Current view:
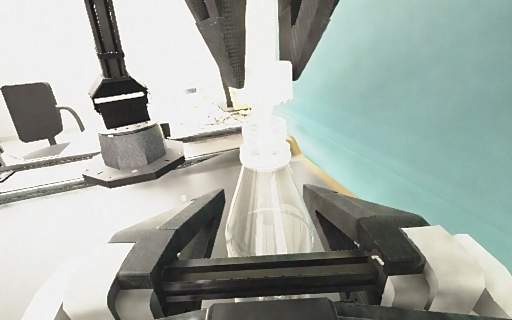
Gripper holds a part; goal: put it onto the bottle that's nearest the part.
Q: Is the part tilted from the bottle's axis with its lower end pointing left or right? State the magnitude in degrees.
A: Right, 1°
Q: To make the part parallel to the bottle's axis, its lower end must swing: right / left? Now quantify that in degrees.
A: Left, 1°
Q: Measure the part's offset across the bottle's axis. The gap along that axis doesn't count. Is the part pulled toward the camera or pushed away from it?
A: pulled
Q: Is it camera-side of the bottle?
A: Yes.
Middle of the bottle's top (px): (263, 121)
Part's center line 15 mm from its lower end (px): (262, 70)
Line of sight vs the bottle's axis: 73°
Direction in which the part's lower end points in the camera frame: [0.08, 0.90, 0.43]
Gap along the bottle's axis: 14 mm
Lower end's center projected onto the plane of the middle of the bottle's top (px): (265, 124)
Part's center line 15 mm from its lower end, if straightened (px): (263, 70)
